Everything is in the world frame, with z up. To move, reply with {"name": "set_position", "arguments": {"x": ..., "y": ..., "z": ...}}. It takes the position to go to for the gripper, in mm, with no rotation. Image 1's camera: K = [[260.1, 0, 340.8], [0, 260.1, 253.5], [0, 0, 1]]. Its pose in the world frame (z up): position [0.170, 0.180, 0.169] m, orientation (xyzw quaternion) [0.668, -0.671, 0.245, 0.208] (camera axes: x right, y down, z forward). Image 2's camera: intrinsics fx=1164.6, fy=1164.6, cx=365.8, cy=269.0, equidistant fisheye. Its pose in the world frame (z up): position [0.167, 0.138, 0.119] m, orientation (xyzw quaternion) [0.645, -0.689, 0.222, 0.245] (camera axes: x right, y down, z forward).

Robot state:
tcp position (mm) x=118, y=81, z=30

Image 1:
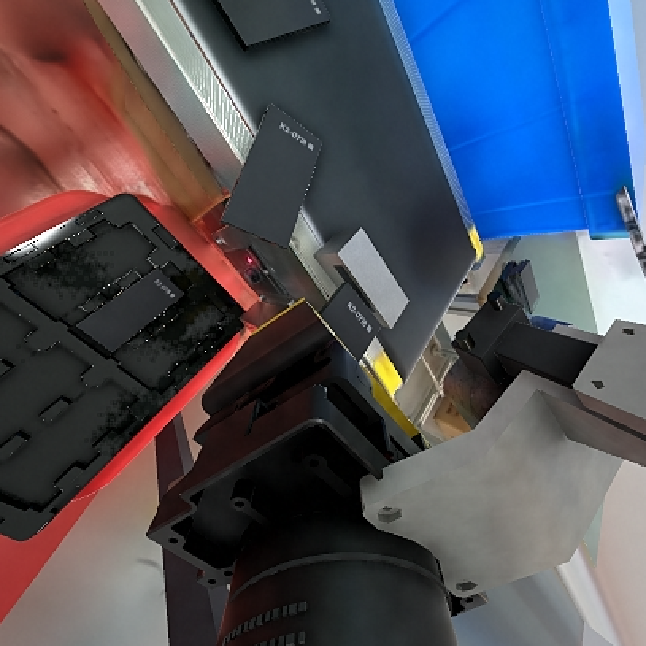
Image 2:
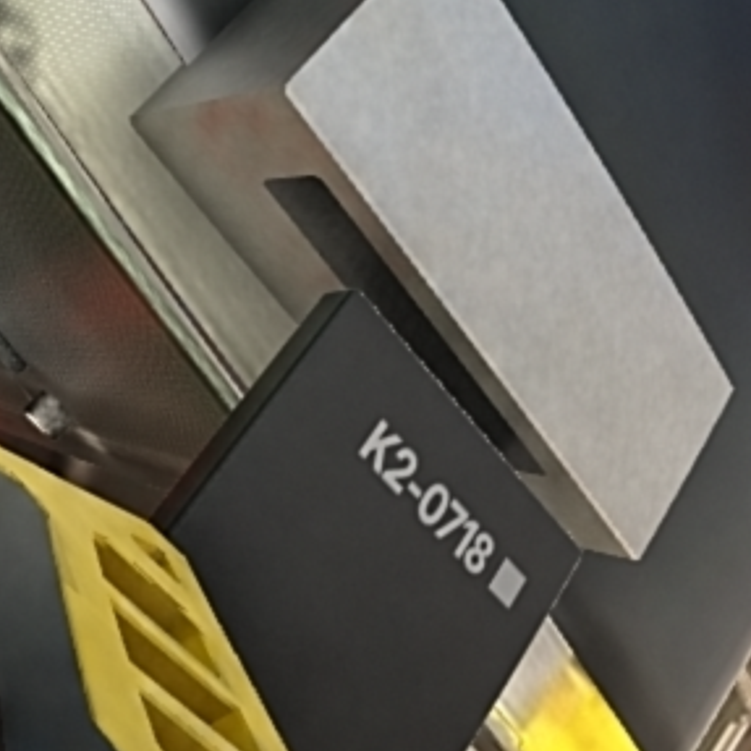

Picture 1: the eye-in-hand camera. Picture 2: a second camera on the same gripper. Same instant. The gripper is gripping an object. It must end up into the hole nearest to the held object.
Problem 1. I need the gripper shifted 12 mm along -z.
{"name": "set_position", "arguments": {"x": 118, "y": 81, "z": 18}}
